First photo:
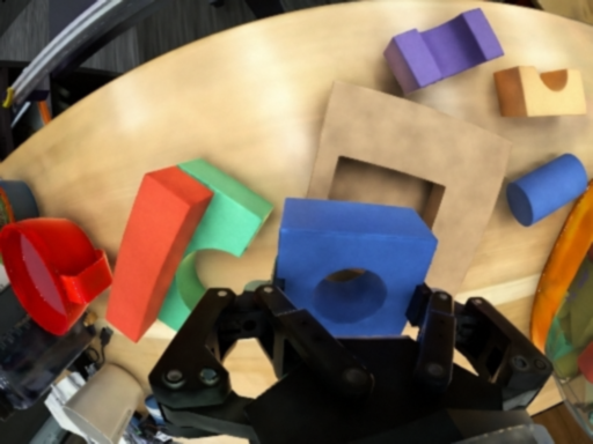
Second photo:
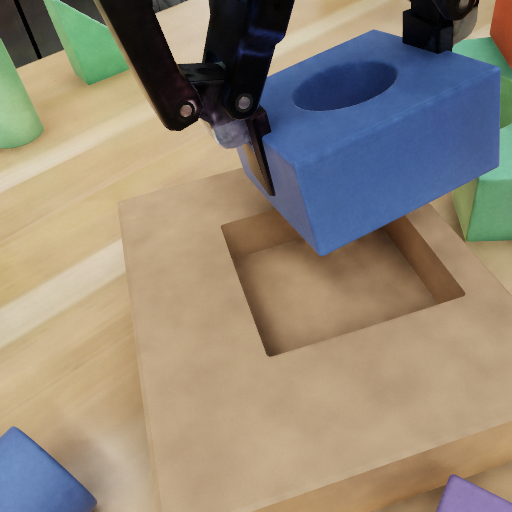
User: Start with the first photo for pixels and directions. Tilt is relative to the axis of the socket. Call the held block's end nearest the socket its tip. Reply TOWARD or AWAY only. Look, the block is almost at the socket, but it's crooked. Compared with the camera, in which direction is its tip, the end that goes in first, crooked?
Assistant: TOWARD

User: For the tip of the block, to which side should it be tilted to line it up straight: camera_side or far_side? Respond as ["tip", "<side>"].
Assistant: ["tip", "far_side"]

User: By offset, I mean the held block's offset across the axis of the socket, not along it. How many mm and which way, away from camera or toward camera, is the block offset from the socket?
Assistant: 7 mm away from the camera.

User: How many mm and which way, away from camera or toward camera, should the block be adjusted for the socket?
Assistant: 7 mm toward the camera.

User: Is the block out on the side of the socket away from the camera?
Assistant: Yes

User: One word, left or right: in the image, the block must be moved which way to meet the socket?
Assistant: right

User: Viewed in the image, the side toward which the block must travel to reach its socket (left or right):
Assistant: Right

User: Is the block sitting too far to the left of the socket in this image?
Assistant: Yes

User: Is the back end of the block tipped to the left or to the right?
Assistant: right

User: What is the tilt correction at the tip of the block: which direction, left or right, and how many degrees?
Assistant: Right, 3°

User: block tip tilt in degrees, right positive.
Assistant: -3

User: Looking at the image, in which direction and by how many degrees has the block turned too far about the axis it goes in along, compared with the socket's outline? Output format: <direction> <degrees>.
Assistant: counterclockwise 8

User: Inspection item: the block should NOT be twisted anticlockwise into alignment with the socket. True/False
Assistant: True
